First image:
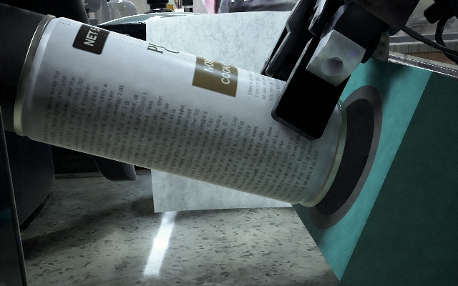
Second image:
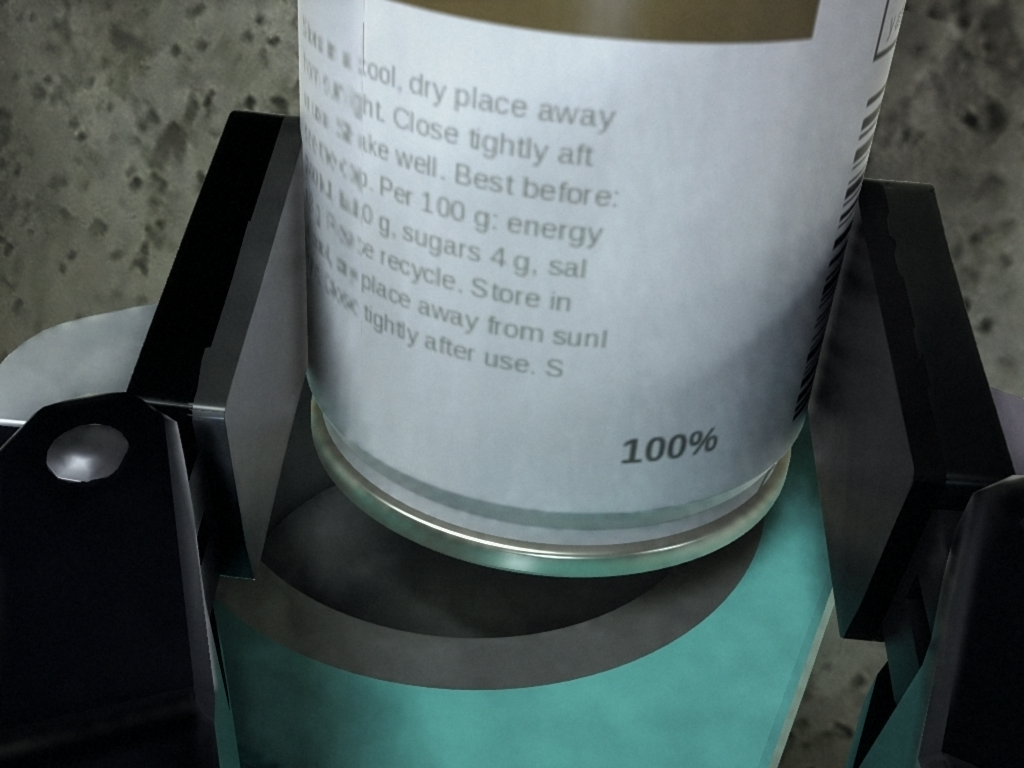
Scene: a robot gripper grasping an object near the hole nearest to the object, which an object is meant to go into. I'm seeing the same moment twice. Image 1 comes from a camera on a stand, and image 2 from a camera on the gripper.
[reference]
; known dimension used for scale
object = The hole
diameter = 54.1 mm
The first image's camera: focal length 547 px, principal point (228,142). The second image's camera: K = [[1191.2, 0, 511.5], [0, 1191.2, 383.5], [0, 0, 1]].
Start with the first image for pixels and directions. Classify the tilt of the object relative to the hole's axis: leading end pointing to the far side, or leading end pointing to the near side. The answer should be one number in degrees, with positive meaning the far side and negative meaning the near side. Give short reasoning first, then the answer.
If it were straight, the object would be seen about 71° from end-on
It's seen about 70° from end-on
Its rear end leans 71 - 70 = 1° to the near side, so its leading end points to the far side
So: +1
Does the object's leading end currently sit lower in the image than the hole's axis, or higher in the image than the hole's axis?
lower
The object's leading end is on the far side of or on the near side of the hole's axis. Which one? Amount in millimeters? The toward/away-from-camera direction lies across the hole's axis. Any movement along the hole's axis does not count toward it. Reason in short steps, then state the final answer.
The first image: leading end at (321,152), hole at (341,156)
The second image: leading end at (549,423), hole at (468,455)
Let g be the gap along the axis, d the offset away from the first image's camera, and s the offset downward in the first image
s ≈ 1.2 mm
In the first image it looks 8.9 mm out along the axis: 0.93 g + 0.36 d = 8.9
In the second image it looks 8.6 mm across the axis (right is positive): 0.96 d + 0.29 s = 8.6
Solving: g = 6.2 mm, d = 8.6 mm
So: far side, 8.6 mm
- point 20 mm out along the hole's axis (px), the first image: (300,141)
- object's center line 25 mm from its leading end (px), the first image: (270,138)
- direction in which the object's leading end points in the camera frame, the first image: [0.95, 0.25, 0.18]
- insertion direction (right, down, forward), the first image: [0.93, 0.32, 0.17]
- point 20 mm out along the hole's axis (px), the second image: (477,303)
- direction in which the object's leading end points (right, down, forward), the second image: [-0.07, 0.85, 0.52]
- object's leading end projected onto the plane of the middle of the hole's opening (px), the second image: (545,467)
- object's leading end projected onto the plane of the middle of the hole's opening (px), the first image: (334,156)
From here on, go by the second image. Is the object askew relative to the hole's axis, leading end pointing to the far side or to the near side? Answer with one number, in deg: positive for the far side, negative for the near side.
-4
